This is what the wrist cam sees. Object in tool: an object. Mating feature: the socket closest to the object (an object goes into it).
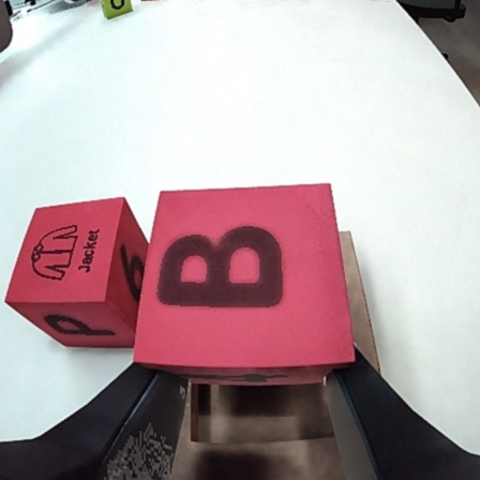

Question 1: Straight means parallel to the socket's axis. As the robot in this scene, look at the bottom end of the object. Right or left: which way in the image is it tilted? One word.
right
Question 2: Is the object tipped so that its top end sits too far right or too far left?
left
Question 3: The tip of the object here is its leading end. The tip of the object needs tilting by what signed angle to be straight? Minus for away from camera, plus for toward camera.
+6°
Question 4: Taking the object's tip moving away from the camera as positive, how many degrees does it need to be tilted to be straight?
-6°
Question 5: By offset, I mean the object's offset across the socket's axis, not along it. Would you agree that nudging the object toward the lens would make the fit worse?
No
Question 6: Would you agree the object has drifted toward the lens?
No
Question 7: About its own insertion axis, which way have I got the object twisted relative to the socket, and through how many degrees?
Clockwise, through 2 degrees.
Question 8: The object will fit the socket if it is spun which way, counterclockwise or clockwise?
counterclockwise
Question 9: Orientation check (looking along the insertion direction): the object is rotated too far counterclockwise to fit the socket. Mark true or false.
False
